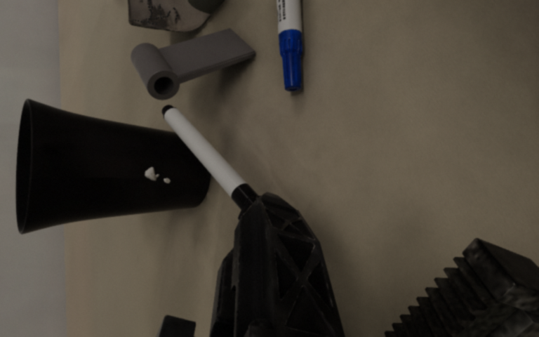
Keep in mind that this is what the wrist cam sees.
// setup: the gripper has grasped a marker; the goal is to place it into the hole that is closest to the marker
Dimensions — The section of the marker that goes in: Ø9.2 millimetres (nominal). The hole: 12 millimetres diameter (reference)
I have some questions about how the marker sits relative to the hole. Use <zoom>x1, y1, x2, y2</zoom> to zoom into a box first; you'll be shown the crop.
<zoom>90, 50, 200, 160</zoom>
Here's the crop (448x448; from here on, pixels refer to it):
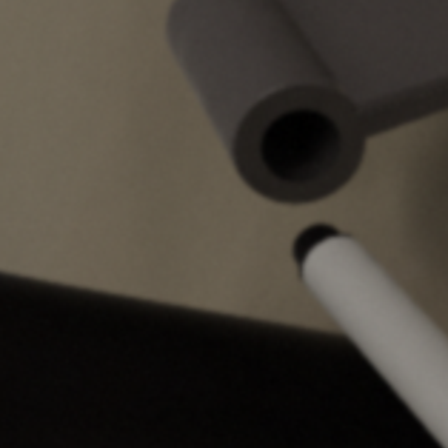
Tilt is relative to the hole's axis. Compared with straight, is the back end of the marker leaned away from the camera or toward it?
Away from the camera
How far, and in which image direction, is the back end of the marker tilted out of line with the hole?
7° to the right
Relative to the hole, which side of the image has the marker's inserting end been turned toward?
Left
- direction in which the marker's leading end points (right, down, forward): [-0.60, -0.59, 0.54]
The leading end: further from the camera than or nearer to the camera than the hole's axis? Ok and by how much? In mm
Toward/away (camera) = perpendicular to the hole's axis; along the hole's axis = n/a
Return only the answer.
nearer, 4.6 mm
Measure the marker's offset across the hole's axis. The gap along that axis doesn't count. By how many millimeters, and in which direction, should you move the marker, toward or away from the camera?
4.6 mm away from the camera
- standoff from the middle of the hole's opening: 29.6 mm
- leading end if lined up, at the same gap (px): (366, 250)
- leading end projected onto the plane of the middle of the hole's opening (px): (254, 140)
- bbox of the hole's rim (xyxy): [260, 109, 340, 181]
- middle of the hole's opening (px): (301, 146)
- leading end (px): (316, 246)
